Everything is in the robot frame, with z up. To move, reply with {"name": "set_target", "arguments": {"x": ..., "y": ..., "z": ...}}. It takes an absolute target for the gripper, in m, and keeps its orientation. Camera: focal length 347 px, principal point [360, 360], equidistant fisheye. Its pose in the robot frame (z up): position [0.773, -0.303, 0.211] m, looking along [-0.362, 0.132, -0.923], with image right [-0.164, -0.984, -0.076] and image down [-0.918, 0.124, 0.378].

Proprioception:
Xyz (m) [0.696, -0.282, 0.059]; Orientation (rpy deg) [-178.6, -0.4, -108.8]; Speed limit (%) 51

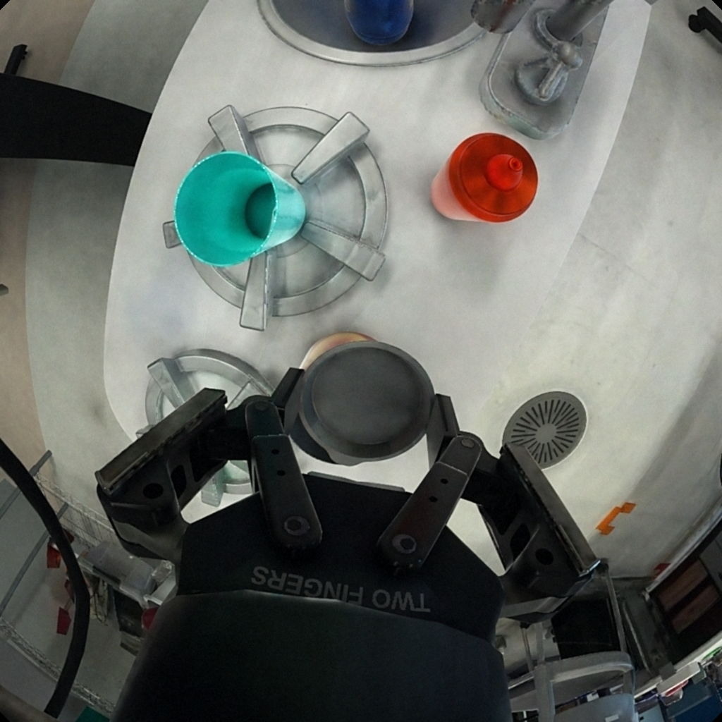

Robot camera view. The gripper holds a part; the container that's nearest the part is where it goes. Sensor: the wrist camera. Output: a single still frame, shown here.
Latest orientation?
[-178.6, -0.4, -108.8]
